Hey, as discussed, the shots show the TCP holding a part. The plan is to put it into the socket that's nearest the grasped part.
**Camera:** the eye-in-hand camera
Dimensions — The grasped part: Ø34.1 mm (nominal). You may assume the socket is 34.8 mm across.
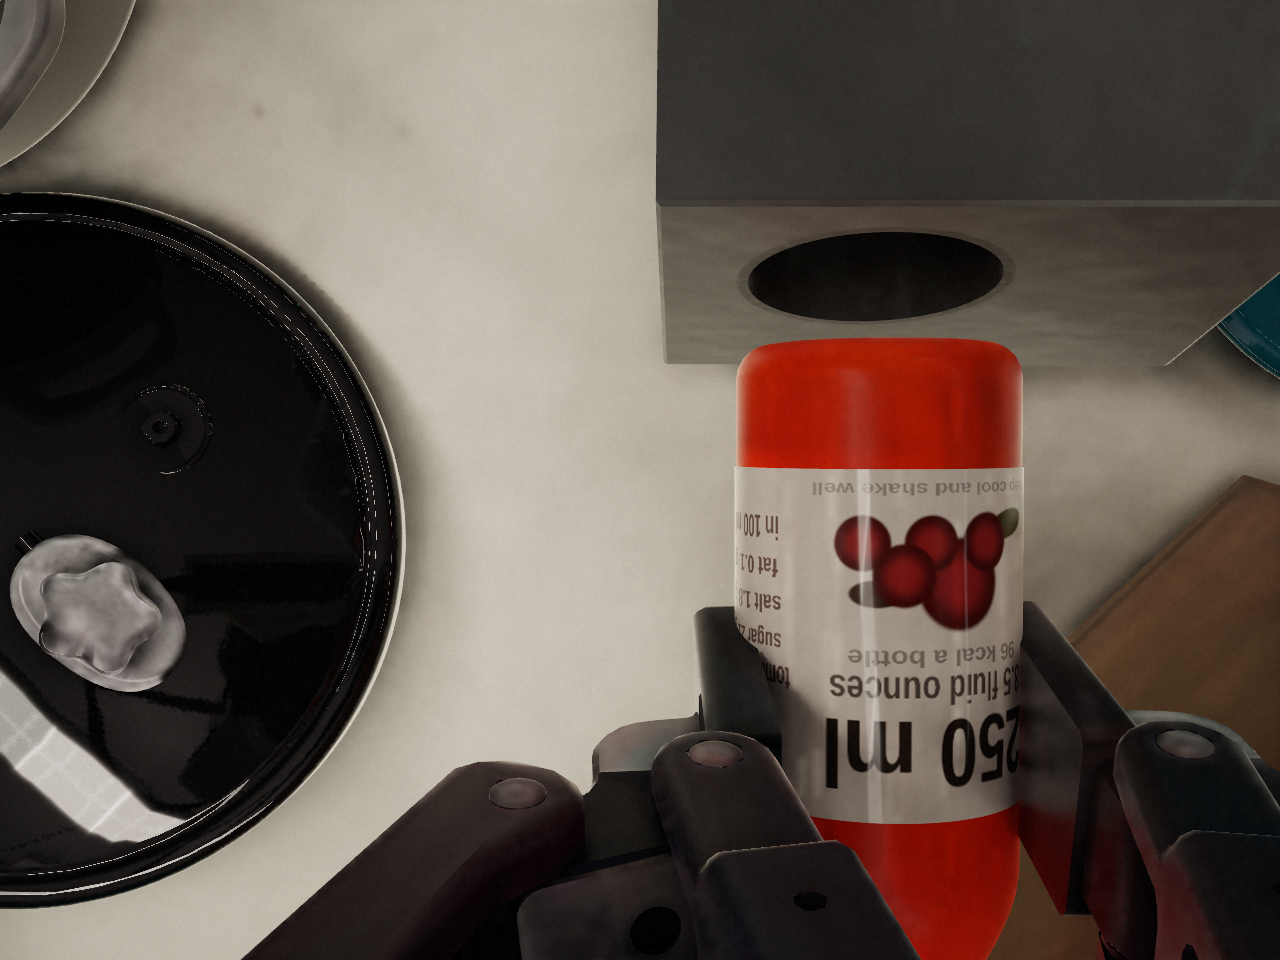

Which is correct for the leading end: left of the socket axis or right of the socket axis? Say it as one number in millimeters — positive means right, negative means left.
0.2

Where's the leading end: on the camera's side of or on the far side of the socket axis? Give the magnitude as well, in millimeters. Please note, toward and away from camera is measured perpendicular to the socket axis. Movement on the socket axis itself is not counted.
Camera's side, 22.3 mm

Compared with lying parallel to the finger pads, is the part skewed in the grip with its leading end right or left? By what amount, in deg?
Right, 0.9°

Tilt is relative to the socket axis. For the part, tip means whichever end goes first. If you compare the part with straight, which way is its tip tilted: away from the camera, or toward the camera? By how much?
Toward the camera, 13.5 degrees

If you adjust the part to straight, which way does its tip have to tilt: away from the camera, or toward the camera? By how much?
Away from the camera, 13.5 degrees
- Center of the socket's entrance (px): (873, 280)
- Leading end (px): (877, 344)
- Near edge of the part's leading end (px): (875, 334)
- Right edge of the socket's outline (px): (1003, 274)
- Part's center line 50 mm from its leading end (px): (875, 758)
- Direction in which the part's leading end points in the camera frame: [0.00, -1.00, -0.03]
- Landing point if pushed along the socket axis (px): (874, 217)
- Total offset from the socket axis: 22.3 mm
